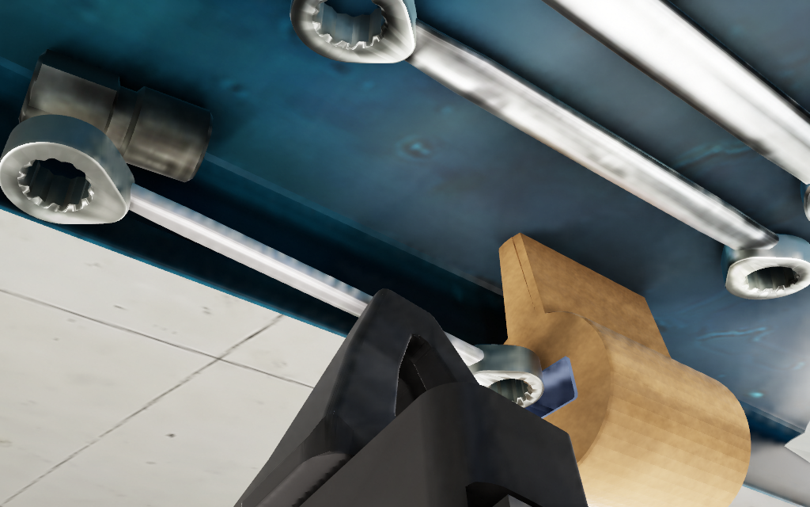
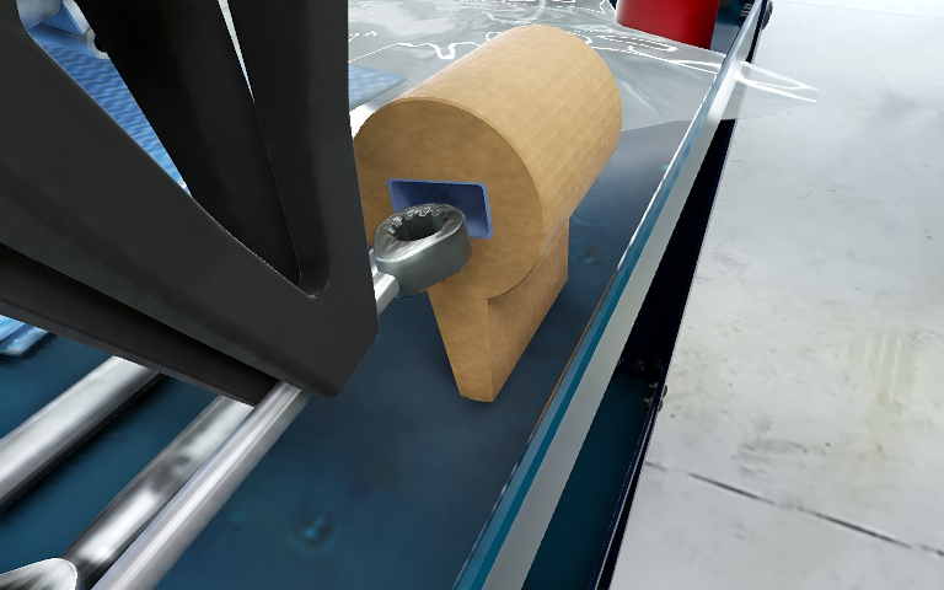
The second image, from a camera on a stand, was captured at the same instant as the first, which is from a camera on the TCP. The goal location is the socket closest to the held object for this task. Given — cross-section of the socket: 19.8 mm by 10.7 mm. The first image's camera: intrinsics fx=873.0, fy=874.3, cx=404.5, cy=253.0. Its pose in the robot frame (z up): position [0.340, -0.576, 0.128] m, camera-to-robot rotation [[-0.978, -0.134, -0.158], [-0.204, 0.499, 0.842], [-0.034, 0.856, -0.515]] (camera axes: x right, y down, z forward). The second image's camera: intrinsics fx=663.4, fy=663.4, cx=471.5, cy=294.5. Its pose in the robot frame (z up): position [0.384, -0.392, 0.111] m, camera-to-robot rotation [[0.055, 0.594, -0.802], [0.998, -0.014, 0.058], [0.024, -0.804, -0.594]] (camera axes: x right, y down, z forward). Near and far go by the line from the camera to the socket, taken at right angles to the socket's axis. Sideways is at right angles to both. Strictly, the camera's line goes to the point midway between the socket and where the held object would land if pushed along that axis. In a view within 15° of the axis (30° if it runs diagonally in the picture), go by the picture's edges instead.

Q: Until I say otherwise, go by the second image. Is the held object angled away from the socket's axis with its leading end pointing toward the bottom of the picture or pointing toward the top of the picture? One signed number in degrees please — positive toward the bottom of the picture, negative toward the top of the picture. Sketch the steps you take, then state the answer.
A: Leading end at [443, 219]
50 mm back along its center line: [287, 404]
If it were straight, that would be at [276, 384]
The difference has a component of 21.8 px toward the bottom of the picture
At about 7.34 px/mm, that's 21.8 / 7.34 = 3.0 mm
Its tail end leans asin(3.0 / 50) = 3° that way, so its leading end points toward the top of the picture
So: -3
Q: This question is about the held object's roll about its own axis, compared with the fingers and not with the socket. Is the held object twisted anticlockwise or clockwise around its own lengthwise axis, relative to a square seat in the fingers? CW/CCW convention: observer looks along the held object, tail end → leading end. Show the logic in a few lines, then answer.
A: Across its leading end, its midline runs from [438, 201] to [448, 237]
Square in the fingers, that would run from [435, 201] to [450, 237]
So it's rolled about 8° clockwise
So: clockwise
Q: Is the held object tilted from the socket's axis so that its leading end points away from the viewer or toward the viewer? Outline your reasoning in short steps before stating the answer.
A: If it were straight, the held object would be seen about 39° from end-on
It's seen about 42° from end-on
Its tail end leans 42 - 39 = 3° away from the viewer, so its leading end points toward the viewer
So: toward
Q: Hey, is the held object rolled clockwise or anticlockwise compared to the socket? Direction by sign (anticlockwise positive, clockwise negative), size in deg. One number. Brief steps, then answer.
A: Across its leading end, its midline runs from [438, 201] to [448, 237]
Matched to the socket, that would run from [439, 201] to [447, 237]
So it's rolled about 2° anticlockwise
So: 2
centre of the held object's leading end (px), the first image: [531, 390]
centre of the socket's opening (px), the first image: [540, 395]
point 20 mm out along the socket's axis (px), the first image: [479, 372]
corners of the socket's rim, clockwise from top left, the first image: [507, 394], [566, 357], [575, 397], [514, 433]
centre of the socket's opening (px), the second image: [439, 208]
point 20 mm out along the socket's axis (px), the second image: [385, 259]
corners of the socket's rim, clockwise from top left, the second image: [390, 180], [482, 185], [489, 237], [401, 229]
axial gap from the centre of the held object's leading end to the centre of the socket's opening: 1.2 mm
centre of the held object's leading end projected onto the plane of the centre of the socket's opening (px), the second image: [446, 216]
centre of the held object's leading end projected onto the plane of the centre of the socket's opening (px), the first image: [535, 391]
